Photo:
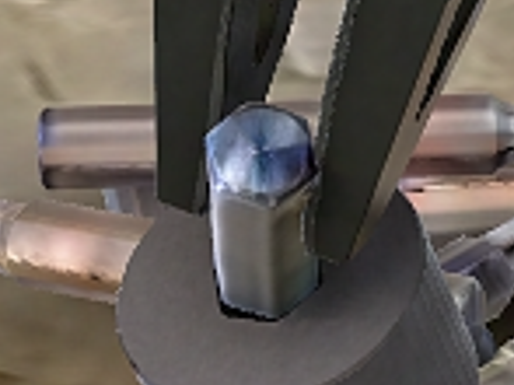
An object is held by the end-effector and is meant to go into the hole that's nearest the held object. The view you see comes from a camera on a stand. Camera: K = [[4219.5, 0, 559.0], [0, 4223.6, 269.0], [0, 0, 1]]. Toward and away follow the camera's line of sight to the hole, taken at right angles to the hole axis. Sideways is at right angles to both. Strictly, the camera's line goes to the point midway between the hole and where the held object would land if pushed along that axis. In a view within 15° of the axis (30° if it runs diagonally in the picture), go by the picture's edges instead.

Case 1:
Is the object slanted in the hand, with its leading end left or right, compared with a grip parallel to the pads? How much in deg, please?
left, 1°
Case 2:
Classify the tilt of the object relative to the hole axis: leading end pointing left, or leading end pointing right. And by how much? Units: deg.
left, 9°
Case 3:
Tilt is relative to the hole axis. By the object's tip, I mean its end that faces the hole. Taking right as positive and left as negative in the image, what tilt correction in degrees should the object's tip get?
9°
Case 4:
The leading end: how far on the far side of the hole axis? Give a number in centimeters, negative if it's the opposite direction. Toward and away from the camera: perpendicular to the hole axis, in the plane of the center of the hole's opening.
-0.09
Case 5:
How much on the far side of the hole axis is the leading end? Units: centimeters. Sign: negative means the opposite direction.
-0.09
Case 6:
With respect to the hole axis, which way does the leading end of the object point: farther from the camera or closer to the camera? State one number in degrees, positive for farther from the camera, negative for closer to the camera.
22
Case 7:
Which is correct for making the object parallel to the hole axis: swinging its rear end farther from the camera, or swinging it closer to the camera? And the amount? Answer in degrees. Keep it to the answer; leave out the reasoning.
farther, 22°
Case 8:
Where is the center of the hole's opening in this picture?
(268, 276)
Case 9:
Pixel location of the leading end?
(266, 271)
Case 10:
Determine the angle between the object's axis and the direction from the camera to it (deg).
22°
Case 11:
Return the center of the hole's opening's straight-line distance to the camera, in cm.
42.8 cm
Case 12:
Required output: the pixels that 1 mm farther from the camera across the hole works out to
7.3
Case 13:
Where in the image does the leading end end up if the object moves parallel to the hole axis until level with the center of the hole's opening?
(271, 282)
